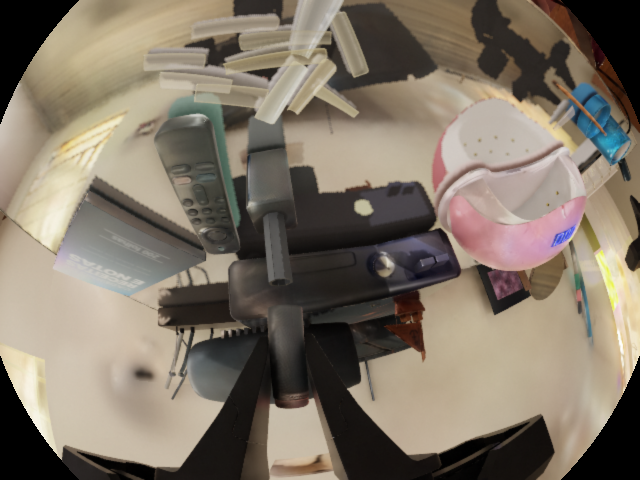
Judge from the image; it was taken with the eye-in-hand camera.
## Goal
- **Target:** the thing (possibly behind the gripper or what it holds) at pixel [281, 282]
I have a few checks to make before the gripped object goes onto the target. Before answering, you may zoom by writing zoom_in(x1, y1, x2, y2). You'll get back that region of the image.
zoom_in(200, 210, 390, 400)
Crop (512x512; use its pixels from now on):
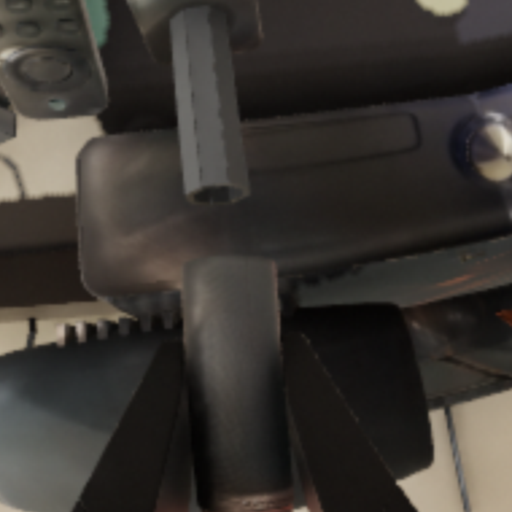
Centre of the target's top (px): x=218, y=195
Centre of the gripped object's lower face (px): x=227, y=266
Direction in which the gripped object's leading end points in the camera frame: [-0.10, -0.87, 0.48]
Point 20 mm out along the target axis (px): x=232, y=298
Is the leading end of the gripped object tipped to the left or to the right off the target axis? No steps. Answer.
Right
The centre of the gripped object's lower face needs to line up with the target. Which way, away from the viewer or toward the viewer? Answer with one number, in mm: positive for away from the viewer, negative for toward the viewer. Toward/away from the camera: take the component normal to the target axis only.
1.9
